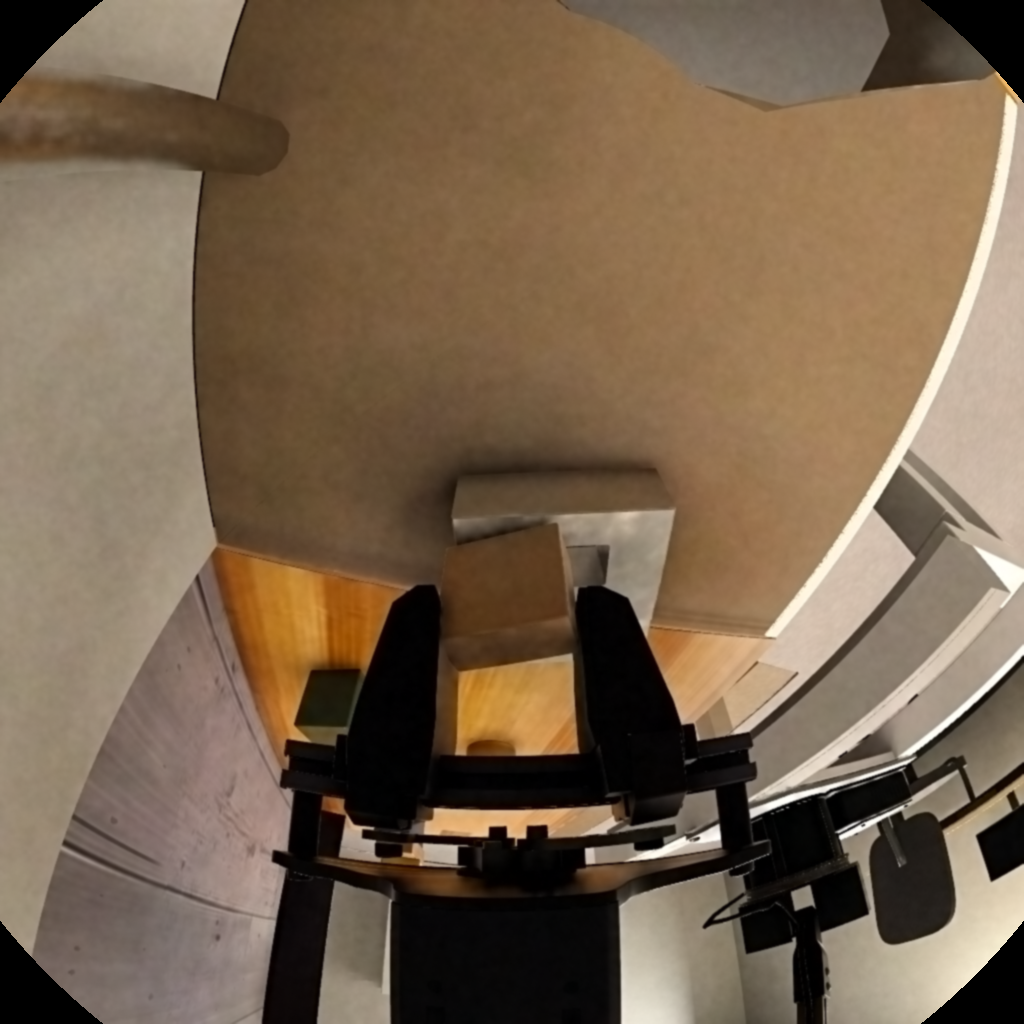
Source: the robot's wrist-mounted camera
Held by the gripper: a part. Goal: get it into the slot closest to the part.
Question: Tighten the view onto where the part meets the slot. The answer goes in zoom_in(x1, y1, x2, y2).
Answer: zoom_in(340, 350, 690, 700)
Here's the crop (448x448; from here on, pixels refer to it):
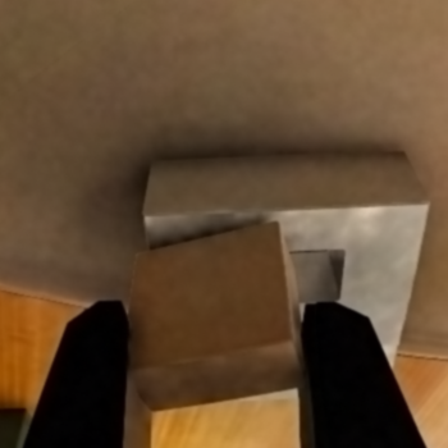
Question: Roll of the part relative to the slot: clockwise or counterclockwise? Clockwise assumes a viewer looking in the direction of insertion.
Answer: counterclockwise
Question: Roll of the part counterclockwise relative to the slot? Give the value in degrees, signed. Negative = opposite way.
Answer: 15
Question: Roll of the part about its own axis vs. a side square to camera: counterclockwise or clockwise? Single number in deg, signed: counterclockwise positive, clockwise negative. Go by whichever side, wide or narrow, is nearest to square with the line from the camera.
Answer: 18
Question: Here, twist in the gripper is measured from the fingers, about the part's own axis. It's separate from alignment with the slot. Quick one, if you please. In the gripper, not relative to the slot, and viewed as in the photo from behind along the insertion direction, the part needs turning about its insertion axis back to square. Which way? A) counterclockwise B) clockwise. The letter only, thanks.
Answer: B
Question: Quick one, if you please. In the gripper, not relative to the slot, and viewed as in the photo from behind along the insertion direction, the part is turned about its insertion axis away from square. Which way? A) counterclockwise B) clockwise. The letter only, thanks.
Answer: A
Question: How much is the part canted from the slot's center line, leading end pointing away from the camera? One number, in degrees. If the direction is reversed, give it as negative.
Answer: -4
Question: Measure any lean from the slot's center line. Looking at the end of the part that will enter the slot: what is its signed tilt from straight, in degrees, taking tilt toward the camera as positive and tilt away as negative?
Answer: 4°
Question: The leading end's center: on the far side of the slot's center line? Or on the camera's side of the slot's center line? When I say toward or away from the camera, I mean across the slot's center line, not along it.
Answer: camera's side
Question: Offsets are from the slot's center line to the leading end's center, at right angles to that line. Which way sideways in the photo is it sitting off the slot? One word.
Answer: left
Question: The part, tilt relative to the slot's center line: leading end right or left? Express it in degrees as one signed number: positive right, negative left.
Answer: 1
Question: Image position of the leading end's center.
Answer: (215,260)
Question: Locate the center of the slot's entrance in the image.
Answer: (272,279)
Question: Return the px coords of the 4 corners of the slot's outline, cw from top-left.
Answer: (198,255), (345,248), (339,300), (203,307)
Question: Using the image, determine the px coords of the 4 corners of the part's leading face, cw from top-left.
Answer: (135,252), (278,218), (294,267), (161,296)
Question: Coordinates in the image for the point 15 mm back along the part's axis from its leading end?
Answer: (215,317)
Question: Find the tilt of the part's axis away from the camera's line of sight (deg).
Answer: 45
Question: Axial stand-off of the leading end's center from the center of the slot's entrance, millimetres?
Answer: 2 mm
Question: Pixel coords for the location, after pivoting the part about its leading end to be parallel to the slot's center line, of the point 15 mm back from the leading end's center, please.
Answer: (215,313)
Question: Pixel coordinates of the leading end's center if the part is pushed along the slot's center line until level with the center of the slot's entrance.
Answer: (216,254)
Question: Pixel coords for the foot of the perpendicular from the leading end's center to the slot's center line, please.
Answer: (273,285)
